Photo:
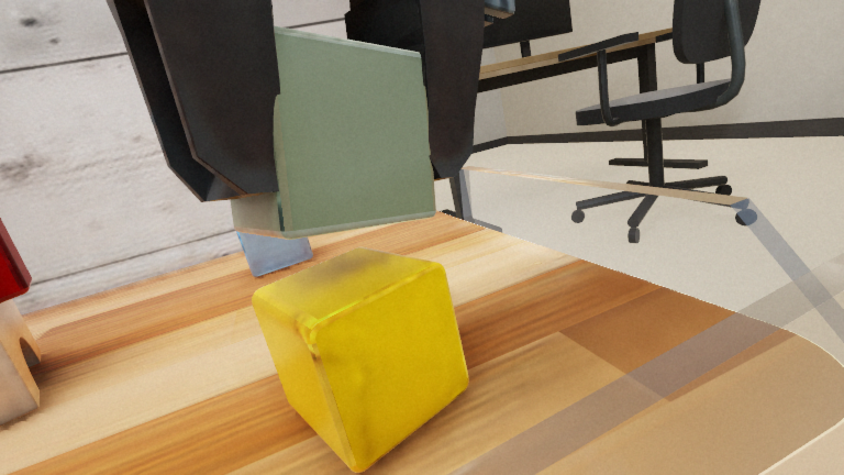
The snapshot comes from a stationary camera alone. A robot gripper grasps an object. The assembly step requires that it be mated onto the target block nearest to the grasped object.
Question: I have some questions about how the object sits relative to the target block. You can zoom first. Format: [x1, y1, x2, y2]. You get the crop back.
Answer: [110, 45, 540, 475]
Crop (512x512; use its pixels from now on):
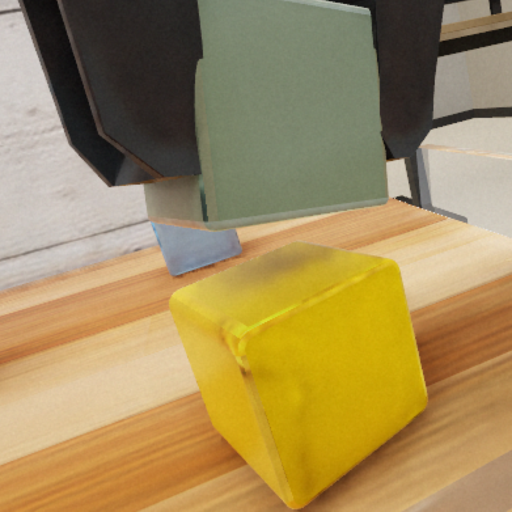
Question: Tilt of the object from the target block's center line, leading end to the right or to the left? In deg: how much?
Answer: left, 10°
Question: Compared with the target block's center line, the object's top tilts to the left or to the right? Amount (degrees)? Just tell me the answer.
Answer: right, 10°
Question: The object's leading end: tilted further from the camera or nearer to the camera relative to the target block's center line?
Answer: nearer
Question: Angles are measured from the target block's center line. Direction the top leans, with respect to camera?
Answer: Away from the camera.
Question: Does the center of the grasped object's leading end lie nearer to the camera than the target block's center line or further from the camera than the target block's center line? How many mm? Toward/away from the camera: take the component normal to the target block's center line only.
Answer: further, 1.3 mm
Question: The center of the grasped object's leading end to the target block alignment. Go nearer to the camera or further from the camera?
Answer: nearer
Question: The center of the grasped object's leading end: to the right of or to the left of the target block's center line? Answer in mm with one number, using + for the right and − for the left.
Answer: 1.0
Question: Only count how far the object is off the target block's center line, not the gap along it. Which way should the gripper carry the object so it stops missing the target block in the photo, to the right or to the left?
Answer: It should carry it to the left.
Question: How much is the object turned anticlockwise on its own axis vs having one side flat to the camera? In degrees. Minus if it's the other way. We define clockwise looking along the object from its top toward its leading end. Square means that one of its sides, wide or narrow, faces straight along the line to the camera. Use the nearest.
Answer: 26
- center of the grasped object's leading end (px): [265, 216]
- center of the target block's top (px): [276, 274]
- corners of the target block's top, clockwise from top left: [165, 293], [301, 236], [397, 254], [235, 337]
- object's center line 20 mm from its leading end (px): [252, 90]
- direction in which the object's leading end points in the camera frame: [0.07, 0.99, 0.12]
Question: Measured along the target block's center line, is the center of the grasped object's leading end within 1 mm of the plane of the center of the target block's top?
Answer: no
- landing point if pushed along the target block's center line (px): [281, 270]
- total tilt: 12°
